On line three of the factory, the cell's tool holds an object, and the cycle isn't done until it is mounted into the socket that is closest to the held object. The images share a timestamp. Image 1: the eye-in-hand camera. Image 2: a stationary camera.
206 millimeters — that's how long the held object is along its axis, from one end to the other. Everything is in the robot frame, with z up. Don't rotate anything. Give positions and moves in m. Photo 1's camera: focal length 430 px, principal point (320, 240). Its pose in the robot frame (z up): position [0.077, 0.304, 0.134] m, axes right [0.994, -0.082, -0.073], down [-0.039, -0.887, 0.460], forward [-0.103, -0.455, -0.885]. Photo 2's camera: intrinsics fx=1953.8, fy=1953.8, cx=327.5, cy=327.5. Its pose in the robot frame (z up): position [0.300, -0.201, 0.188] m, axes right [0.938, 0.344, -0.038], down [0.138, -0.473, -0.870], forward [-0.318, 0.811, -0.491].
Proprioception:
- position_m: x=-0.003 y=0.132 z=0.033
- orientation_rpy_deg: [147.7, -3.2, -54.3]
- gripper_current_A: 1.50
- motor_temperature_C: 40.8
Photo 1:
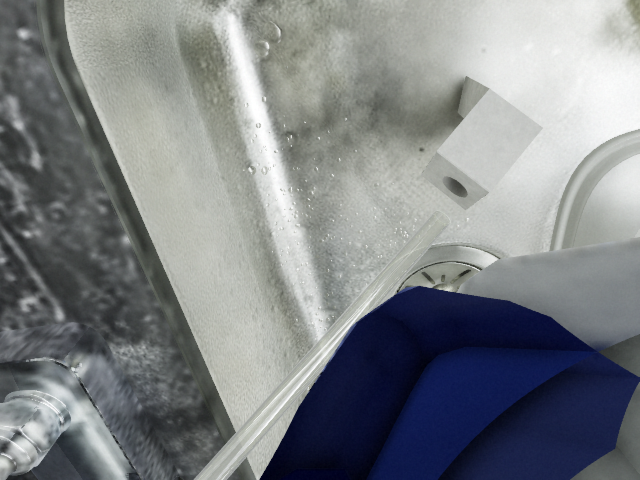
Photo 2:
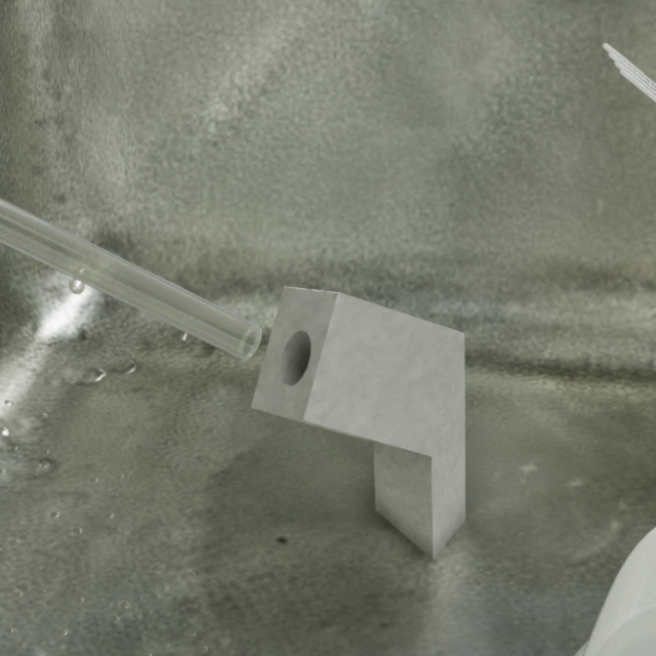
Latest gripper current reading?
1.50 A
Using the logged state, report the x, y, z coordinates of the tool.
x=-0.003 y=0.132 z=0.033
